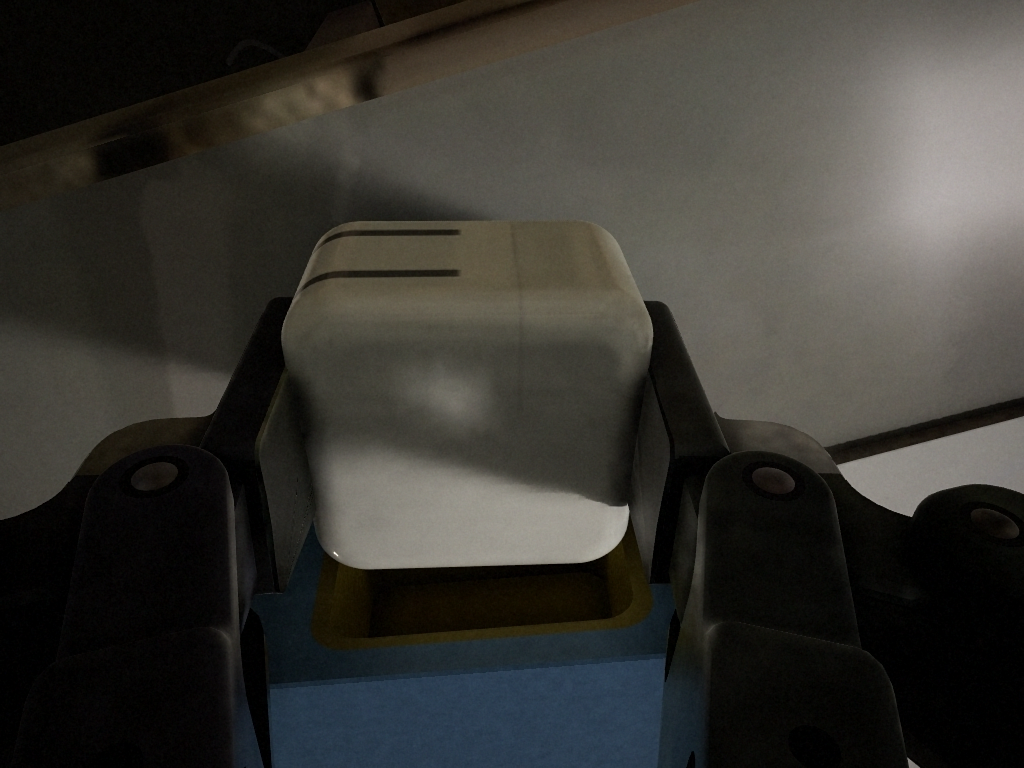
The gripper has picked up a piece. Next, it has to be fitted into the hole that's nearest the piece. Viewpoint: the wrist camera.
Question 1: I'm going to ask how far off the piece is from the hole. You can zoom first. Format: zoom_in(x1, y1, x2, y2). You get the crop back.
zoom_in(230, 210, 780, 760)
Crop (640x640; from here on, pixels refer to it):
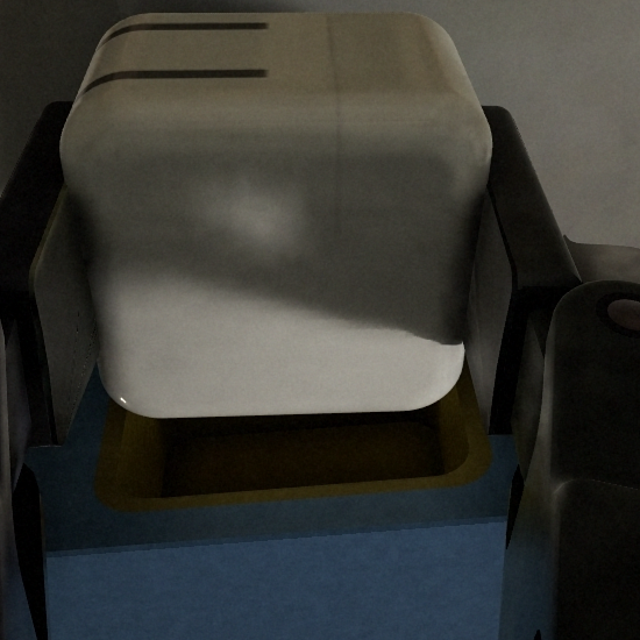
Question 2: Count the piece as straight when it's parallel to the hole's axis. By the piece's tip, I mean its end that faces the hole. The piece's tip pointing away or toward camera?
toward
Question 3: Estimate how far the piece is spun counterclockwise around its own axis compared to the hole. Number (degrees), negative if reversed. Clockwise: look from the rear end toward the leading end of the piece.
0
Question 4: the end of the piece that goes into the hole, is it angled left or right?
left
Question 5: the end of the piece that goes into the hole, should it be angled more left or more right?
right
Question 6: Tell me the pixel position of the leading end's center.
[283, 351]
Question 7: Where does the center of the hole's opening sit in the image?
[291, 395]
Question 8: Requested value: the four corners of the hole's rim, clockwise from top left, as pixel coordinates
[139, 331], [438, 308], [475, 473], [111, 501]
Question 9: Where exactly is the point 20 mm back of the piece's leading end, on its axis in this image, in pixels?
[280, 232]
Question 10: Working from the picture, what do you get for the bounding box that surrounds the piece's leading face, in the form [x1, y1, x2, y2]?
[126, 288, 439, 427]
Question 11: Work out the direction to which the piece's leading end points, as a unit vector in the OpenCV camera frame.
[-0.01, 0.83, 0.55]
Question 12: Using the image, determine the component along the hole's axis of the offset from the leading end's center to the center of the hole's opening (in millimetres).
9
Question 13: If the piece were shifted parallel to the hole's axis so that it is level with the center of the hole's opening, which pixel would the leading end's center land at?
[288, 395]
